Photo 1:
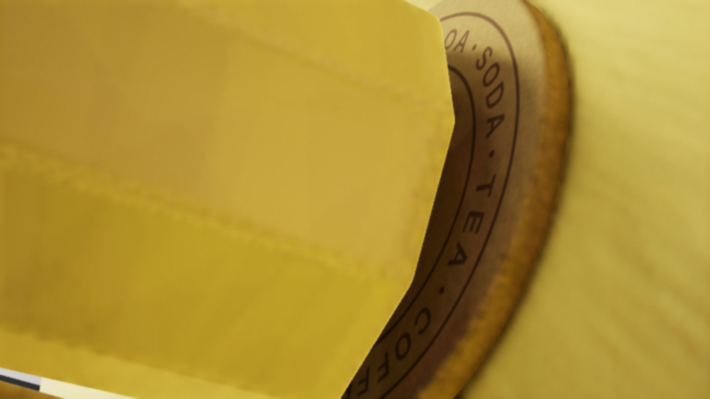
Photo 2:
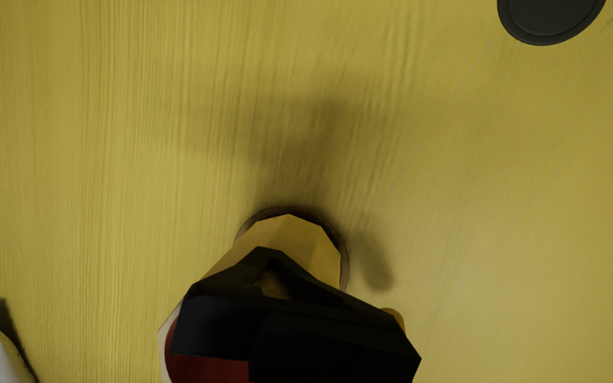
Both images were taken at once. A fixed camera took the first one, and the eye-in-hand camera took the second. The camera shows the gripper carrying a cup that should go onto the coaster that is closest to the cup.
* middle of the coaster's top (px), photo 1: [375, 209]
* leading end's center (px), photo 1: [340, 214]
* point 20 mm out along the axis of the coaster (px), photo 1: [286, 171]
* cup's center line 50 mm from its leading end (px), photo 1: [73, 120]
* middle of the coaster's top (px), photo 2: [287, 266]
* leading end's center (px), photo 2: [288, 264]
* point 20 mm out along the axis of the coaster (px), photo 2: [280, 277]
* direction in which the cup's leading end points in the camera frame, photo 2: [0.15, -0.23, 0.96]
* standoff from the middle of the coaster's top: 8.7 mm
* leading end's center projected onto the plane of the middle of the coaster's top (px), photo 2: [291, 259]
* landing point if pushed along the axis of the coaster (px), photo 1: [379, 230]
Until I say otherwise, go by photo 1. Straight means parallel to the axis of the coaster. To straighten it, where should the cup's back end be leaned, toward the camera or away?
It should be leaned toward the camera.
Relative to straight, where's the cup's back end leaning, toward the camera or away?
It's leaning away from the camera.
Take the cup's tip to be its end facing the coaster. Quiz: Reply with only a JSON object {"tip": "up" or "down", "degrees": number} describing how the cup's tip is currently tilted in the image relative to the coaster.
{"tip": "up", "degrees": 4}
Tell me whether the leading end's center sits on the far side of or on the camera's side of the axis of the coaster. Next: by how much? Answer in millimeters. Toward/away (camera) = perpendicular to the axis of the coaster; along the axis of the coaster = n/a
camera's side, 5.6 mm
